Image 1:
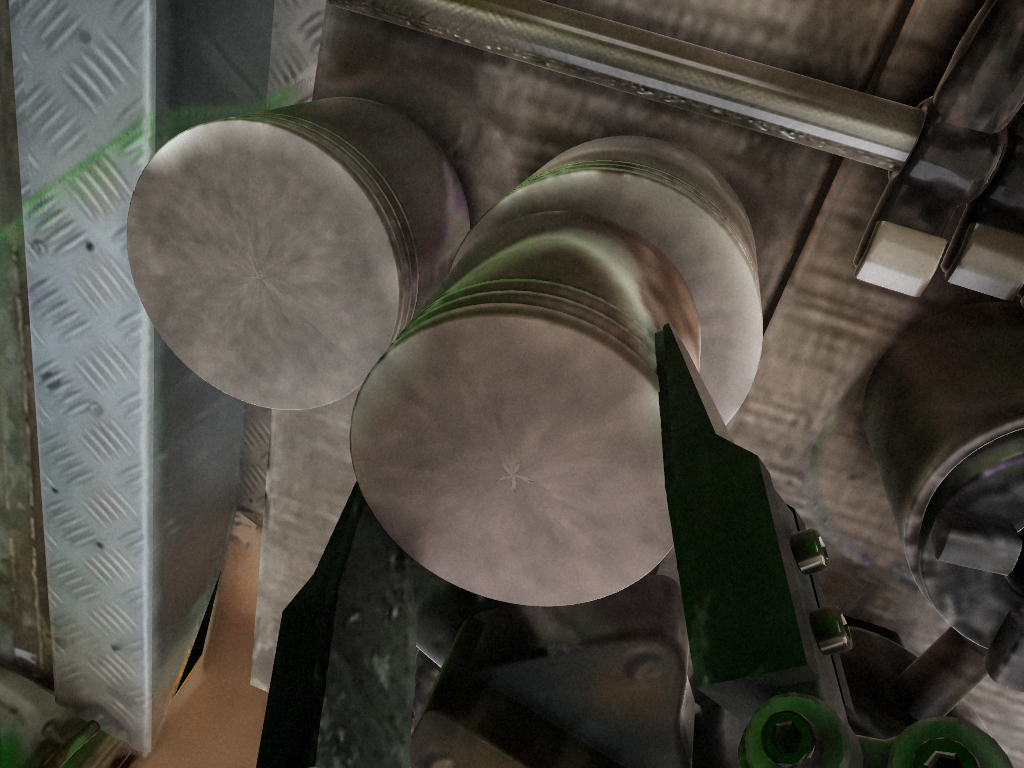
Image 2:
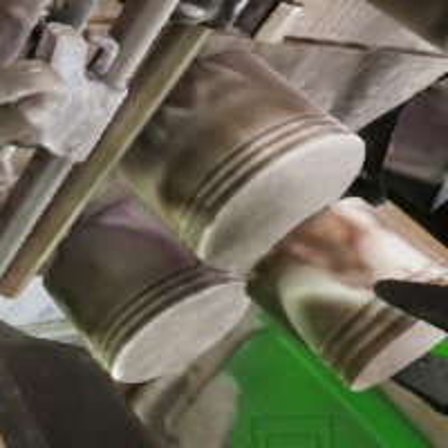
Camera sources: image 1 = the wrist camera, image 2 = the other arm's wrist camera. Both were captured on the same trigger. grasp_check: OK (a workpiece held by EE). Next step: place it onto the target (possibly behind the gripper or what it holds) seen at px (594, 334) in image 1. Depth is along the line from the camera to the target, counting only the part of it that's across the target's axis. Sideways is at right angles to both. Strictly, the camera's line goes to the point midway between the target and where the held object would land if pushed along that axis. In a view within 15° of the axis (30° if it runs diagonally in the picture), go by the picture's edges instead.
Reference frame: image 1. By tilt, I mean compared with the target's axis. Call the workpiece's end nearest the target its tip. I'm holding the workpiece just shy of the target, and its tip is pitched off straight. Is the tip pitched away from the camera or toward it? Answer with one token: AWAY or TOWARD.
TOWARD
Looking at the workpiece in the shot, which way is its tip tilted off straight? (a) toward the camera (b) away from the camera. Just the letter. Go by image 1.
a
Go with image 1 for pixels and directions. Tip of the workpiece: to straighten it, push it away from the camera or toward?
Away
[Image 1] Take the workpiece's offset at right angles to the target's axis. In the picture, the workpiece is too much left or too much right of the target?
Too much left
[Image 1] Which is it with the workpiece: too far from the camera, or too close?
Too close to the camera, 4.8 mm.
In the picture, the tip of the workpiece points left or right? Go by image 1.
left
